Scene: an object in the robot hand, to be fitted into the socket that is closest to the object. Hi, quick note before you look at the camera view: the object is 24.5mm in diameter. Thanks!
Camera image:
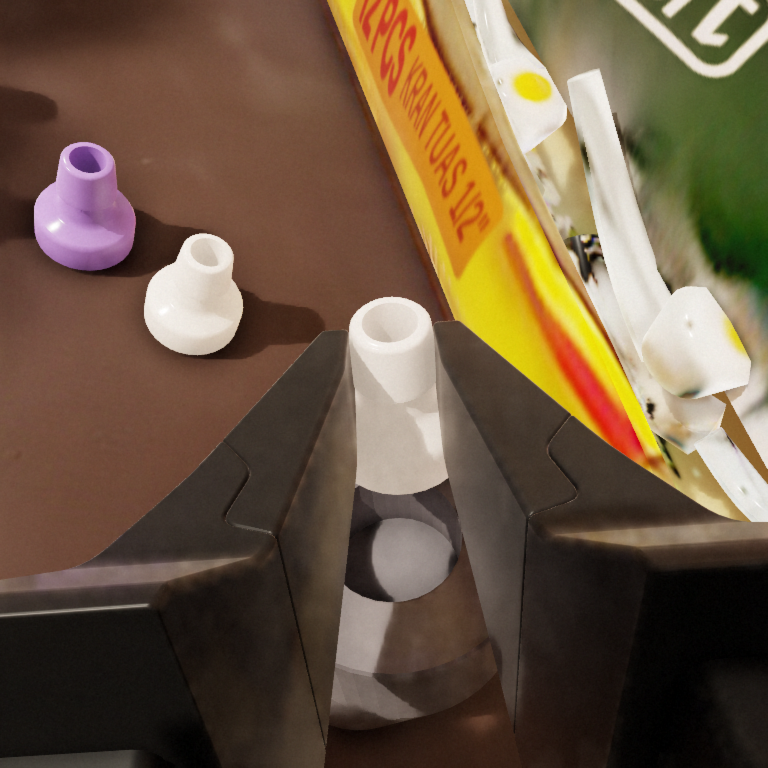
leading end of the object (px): x=399, y=437
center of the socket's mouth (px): x=392, y=535
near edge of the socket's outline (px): x=399, y=601
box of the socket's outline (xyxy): [324, 476, 461, 601]
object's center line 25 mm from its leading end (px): x=391, y=337
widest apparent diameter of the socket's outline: 138 px
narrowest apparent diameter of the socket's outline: 125 px
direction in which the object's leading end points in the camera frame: [0.07, 0.65, 0.75]
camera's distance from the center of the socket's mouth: 14.2 cm
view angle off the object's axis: 37 degrees
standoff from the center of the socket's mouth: 19.6 mm
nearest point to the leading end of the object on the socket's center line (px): x=385, y=480
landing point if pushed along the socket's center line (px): x=405, y=494

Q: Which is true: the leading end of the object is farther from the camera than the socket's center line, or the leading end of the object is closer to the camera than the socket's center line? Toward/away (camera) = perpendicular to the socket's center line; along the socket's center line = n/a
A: farther

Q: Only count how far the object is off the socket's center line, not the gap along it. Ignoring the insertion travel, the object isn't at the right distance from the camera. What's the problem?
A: It's too far from the camera.

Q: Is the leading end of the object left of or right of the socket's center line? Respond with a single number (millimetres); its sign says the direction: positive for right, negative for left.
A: 3.2

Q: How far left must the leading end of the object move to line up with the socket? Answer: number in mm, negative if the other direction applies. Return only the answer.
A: 3.2

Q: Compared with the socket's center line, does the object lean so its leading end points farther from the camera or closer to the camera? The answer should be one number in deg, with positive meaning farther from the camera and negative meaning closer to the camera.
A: -2
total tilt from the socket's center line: 2 degrees
